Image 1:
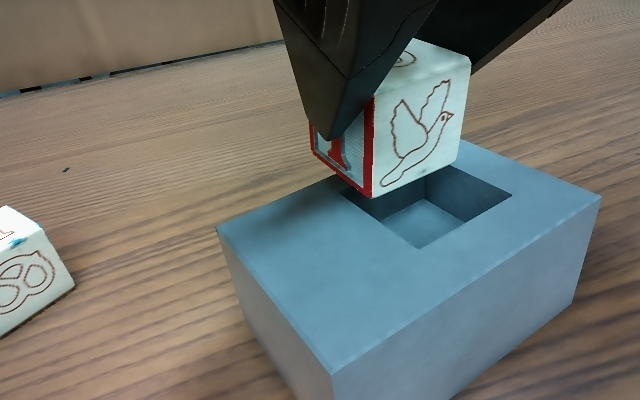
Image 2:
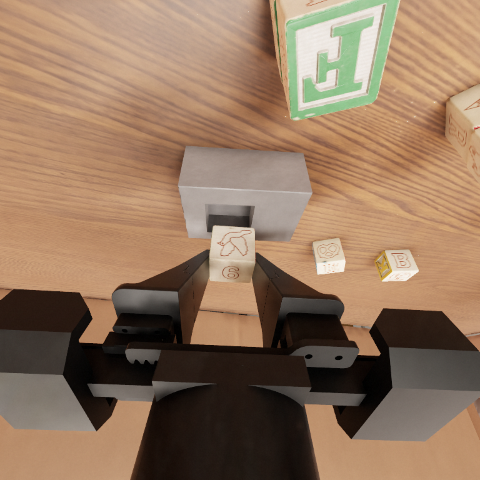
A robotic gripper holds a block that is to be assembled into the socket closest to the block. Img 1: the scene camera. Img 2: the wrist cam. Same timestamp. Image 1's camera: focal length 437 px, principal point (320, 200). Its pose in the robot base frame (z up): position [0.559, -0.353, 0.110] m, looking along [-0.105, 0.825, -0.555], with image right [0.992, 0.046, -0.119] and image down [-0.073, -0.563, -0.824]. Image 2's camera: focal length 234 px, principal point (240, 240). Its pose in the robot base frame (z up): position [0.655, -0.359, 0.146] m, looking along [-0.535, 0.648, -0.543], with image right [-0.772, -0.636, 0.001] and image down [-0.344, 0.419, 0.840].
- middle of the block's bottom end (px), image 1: (381, 158)
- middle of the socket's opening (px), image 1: (421, 193)
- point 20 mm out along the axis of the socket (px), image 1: (422, 128)
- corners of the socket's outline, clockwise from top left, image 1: (337, 192), (424, 152), (513, 195), (418, 249)
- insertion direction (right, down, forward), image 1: [0.12, 0.82, 0.55]
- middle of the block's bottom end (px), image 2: (232, 238)
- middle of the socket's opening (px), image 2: (229, 220)
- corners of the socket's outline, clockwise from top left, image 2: (204, 203), (255, 205), (249, 233), (207, 232)
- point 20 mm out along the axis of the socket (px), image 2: (228, 243)
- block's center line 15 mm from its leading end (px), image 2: (232, 254)
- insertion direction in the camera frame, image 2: [0.00, -0.84, 0.54]
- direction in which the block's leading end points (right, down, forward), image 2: [0.02, -0.79, 0.61]
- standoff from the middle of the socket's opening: 7.4 mm
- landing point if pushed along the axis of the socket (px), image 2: (232, 230)
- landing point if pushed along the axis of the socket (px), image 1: (382, 180)
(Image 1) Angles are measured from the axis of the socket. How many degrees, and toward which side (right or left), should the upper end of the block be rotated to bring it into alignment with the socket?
4° to the left
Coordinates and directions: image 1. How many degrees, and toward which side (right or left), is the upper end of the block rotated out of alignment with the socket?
4° to the right
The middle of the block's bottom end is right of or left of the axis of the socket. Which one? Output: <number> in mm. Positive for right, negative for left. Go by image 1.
-11.2
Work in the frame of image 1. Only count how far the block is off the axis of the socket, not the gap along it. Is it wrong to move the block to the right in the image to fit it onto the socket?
No
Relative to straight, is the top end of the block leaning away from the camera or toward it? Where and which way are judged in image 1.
It leans 3 degrees toward the camera.
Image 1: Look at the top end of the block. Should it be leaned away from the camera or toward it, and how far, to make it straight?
Away from the camera, 3 degrees
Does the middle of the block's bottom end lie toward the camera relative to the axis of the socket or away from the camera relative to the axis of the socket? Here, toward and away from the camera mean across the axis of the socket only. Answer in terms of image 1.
away
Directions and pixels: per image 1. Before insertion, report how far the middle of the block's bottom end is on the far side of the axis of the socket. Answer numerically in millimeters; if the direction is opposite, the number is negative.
7.8
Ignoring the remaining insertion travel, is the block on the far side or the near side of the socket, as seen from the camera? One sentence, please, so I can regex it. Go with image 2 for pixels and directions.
It is on the far side.
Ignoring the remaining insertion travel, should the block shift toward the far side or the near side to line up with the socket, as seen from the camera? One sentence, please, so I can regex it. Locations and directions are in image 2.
It should shift toward the near side.
